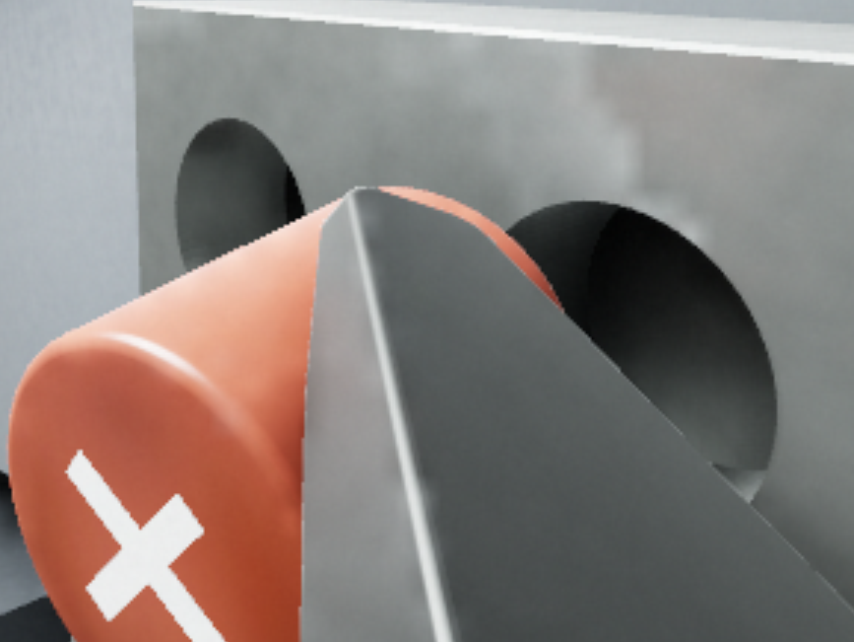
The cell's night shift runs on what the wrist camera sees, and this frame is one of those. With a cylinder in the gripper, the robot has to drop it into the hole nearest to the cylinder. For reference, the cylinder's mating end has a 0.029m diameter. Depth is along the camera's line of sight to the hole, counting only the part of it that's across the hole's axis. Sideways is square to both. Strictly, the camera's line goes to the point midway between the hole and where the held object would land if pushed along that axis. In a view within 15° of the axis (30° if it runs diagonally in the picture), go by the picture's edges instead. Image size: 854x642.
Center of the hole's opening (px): [601, 371]
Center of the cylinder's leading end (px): [421, 343]
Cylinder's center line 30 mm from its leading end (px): [173, 526]
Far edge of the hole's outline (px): [484, 410]
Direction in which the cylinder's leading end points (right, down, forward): [0.61, -0.24, 0.76]
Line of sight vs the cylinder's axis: 40°
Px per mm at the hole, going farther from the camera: 9.4
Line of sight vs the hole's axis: 39°
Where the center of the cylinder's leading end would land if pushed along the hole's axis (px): [506, 314]
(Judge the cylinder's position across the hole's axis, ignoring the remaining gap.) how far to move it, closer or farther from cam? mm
closer, 7.5 mm
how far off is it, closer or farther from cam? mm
farther, 7.5 mm
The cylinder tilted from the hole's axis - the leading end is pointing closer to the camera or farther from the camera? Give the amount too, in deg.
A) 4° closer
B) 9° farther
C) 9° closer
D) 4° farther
B
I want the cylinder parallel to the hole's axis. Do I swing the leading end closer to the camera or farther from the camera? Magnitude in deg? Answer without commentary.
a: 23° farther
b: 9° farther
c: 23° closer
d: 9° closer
d
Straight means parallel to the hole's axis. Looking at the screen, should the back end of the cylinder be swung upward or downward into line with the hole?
upward
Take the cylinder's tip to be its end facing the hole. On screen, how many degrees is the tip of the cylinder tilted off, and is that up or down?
11°, up
